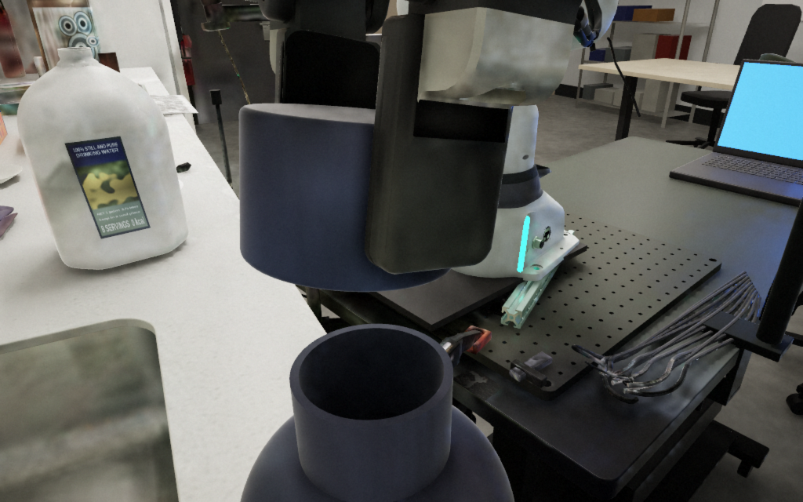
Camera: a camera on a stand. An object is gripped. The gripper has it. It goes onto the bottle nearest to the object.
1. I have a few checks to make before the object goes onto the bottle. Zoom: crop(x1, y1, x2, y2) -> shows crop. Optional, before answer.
crop(50, 2, 550, 502)
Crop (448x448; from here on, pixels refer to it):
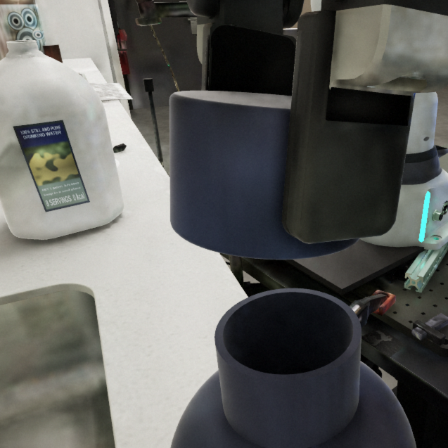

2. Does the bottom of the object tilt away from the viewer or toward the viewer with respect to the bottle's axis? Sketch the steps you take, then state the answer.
Bottom at (268, 225)
20 mm back along its center line: (273, 135)
If it were straight, that would be at (263, 137)
The difference has a component of 3.0 px away from the viewer
At about 1.25 px/mm, that's 3.0 / 1.25 = 2.4 mm
Its rear end leans asin(2.4 / 20) = 7° that way, so its bottom points toward the viewer
Answer: Toward

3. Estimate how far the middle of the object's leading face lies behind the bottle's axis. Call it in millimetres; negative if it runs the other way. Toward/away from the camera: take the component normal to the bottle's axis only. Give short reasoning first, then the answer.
Bottom at (268, 225), bottle at (288, 328)
Gap along the axis ≈ 28.4 mm
Pushed straight on, it lands at (274, 327)
Its miss has a component of 2.0 px away from the viewer
Scale that way ≈ 2.5 px/mm
Offset = 2.0 / 2.5 = 0.8 mm
Answer: 0.8

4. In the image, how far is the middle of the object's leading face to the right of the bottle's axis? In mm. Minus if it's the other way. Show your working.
Bottom at (268, 225), bottle at (288, 328)
Gap along the axis ≈ 28.4 mm
Pushed straight on, it lands at (274, 327)
Its miss has a component of 14.0 px to the left
Scale that way ≈ 4.01 px/mm
Offset = 14.0 / 4.01 = 3.5 mm
Answer: -3.5

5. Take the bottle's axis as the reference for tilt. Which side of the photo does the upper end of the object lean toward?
The right.

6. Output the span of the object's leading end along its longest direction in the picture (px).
192

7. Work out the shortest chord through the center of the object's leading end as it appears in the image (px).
62

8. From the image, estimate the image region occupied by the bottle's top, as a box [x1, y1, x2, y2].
[214, 287, 361, 381]

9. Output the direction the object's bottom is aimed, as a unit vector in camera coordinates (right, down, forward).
[-0.09, 0.95, 0.31]

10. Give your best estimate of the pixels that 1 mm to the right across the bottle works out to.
4.0

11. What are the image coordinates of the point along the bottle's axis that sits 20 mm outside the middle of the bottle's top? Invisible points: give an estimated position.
(285, 258)
